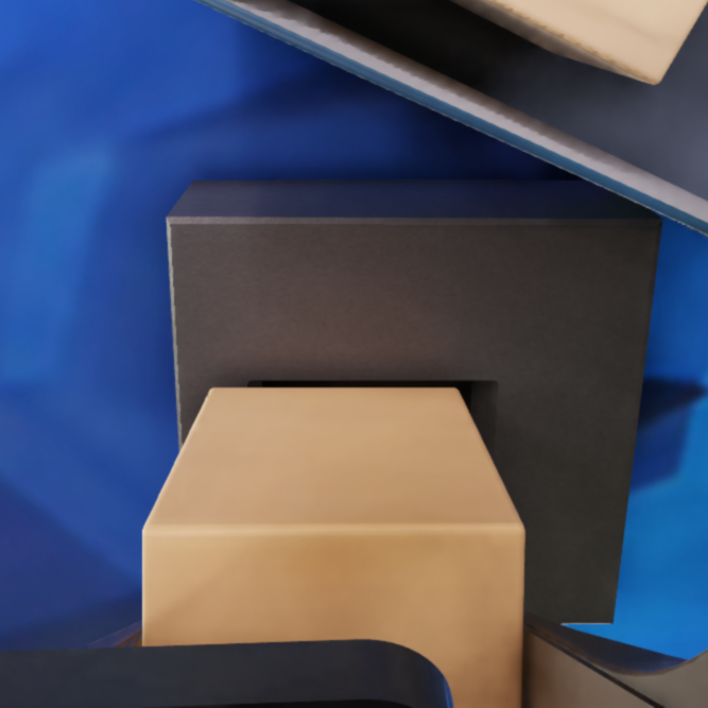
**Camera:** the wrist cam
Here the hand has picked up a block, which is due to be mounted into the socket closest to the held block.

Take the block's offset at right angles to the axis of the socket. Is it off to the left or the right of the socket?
left

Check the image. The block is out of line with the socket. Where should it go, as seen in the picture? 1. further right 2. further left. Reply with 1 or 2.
1

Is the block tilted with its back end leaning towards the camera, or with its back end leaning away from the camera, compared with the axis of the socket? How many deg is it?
towards, 11.5°

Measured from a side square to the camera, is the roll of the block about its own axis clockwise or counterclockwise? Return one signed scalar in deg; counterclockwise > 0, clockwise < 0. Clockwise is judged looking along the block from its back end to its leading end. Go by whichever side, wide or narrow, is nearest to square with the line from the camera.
-0.3

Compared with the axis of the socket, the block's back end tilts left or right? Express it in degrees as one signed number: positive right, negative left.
+0.6

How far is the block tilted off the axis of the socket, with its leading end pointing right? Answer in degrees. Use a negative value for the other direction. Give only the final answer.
-0.6

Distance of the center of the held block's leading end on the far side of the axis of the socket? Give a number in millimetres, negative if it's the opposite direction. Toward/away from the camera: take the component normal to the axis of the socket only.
-3.8

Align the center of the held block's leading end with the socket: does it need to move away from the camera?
yes

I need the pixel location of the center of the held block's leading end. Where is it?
(333, 510)

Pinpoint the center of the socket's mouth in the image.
(371, 490)

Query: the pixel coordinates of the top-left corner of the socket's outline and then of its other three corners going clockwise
(247, 380), (498, 380), (484, 591), (253, 593)

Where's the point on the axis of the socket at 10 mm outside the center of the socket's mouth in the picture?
(373, 519)

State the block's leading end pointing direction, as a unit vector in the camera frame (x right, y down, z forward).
[-0.02, -0.05, 1.00]

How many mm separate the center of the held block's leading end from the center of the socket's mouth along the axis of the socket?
11.0 mm

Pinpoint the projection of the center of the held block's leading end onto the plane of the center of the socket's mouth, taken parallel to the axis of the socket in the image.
(334, 479)
